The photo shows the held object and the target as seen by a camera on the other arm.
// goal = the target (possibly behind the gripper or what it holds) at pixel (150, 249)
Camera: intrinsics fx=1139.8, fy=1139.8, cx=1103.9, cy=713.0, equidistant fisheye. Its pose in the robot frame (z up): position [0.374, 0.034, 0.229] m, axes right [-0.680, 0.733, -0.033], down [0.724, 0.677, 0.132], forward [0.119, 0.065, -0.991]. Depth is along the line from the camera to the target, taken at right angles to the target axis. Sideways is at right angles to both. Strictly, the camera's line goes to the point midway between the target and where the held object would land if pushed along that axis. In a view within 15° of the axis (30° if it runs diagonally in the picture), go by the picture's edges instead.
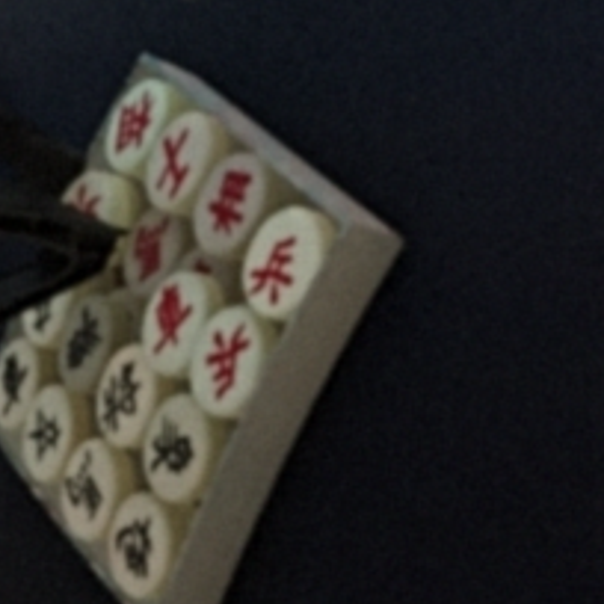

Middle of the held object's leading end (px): (101, 227)
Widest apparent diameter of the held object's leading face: 105 px
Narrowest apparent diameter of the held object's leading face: 53 px
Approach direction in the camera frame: [0.03, -0.13, 0.99]
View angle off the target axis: 52°
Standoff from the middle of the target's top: 0.0208 m
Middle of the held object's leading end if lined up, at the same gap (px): (96, 235)
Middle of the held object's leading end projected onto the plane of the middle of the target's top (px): (155, 242)
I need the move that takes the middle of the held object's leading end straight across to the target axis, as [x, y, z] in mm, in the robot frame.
[2.7, -0.4, 0.0]
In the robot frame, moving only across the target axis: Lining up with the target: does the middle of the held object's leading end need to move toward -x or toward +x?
+x
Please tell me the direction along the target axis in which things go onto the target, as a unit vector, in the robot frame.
[0.00, 0.00, -1.00]
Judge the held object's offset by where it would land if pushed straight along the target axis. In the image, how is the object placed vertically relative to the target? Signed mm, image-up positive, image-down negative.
+2.3 mm
